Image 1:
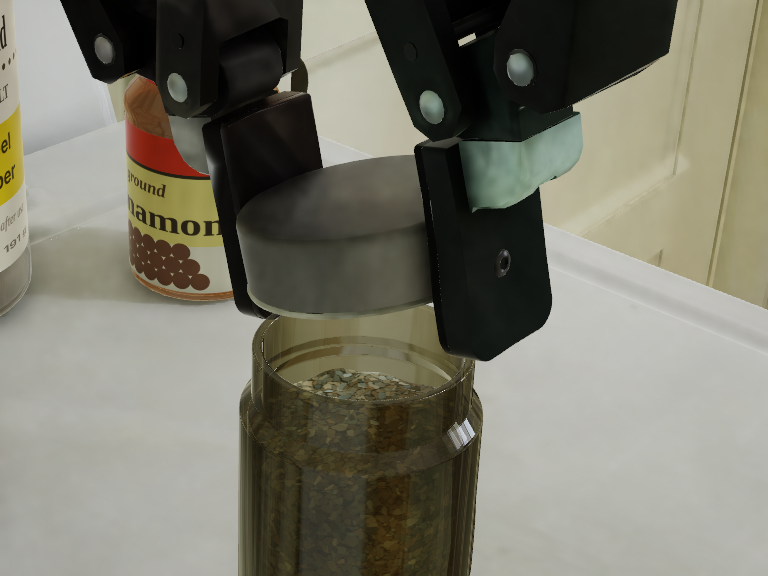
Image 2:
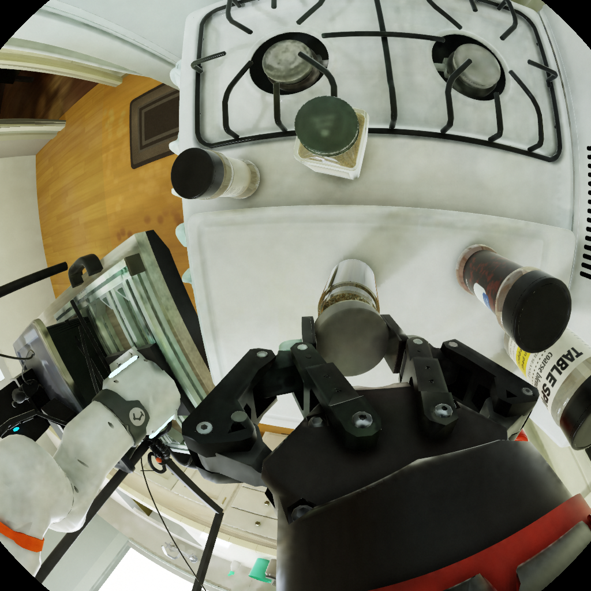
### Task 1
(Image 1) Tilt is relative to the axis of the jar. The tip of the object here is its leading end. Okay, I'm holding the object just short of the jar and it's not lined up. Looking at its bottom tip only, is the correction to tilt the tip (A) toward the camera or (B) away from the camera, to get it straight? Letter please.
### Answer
B

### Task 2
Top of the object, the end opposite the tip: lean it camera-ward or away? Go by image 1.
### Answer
Camera-ward

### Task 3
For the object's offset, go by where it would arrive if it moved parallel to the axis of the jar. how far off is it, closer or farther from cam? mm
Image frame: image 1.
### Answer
farther, 4 mm

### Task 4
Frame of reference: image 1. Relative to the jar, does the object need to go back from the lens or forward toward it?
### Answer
Forward toward the lens, 4 mm.

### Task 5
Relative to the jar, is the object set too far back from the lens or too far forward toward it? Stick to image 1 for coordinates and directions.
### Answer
Too far back from the lens, 4 mm.

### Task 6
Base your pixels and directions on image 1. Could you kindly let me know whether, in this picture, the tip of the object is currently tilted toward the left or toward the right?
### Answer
The tip is tilted toward the right.

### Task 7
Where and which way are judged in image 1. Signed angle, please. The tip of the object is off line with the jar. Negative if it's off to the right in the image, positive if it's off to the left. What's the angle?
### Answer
-12°

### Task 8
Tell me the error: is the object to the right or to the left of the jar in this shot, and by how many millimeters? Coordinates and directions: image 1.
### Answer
To the right, 2 millimeters
